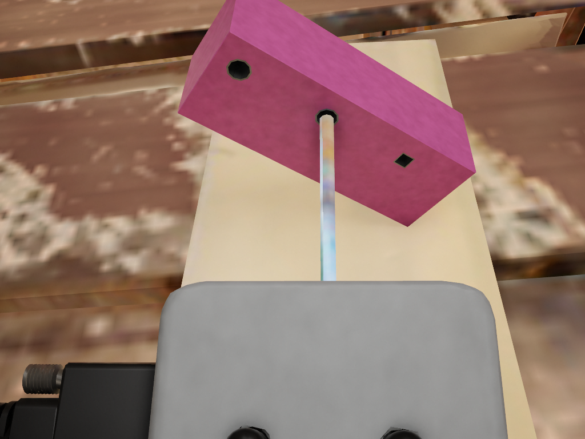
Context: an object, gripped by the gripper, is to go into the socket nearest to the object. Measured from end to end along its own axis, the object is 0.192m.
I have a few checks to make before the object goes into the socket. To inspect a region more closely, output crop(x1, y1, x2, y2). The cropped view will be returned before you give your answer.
crop(280, 60, 380, 160)
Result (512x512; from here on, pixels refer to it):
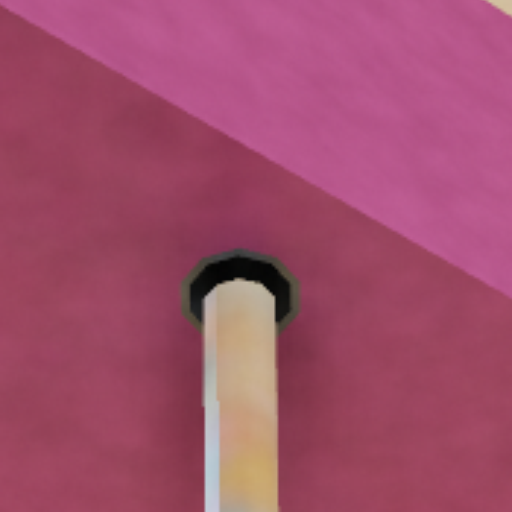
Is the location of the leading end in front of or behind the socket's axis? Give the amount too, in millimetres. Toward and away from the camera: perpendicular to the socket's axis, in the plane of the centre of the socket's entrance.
in front, 1.6 mm
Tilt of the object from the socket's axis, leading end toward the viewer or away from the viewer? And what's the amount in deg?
toward, 6°
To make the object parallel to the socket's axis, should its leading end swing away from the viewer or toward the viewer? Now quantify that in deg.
away, 6°
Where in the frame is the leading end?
(239, 292)
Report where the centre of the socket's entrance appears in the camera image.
(240, 297)
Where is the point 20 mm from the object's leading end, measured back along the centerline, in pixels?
(241, 460)
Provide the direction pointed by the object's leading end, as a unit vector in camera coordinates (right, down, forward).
[0.03, -0.81, 0.58]
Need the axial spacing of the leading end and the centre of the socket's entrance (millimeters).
1.3 mm
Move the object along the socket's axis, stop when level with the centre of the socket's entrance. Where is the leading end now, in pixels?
(239, 283)
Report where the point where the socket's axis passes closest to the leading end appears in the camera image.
(240, 307)
